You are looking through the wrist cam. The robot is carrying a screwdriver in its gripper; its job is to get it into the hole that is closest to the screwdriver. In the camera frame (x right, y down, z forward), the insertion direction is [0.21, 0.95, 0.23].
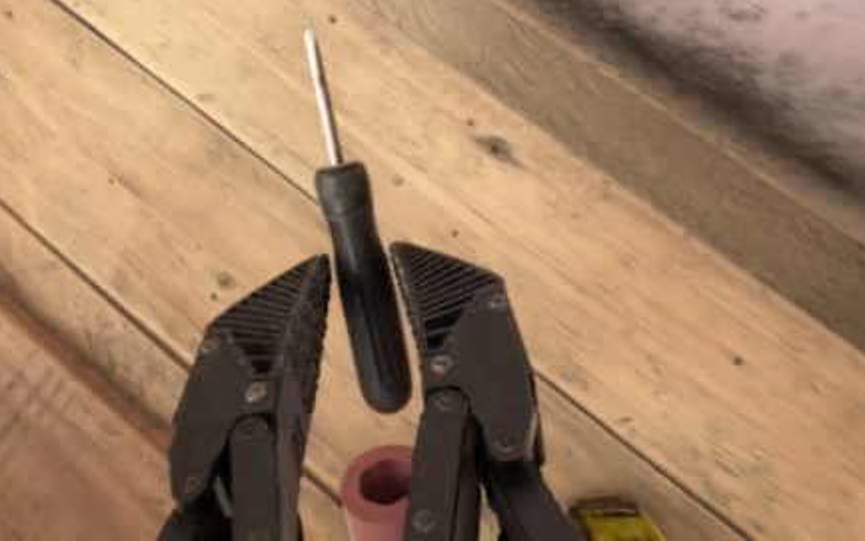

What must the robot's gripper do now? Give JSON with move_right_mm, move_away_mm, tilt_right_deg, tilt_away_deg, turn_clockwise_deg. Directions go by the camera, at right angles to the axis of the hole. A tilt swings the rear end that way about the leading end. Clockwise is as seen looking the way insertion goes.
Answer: {"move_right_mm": -7.2, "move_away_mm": 1.4, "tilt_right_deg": -1, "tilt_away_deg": -9, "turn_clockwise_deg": 0}
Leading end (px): [391, 410]
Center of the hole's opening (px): [387, 480]
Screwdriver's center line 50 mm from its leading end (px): [363, 275]
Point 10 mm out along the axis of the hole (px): [382, 458]
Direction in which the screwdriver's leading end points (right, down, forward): [0.20, 0.98, 0.07]
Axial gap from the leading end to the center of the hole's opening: 30.1 mm
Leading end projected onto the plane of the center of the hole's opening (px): [406, 478]
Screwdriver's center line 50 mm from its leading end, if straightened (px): [363, 285]
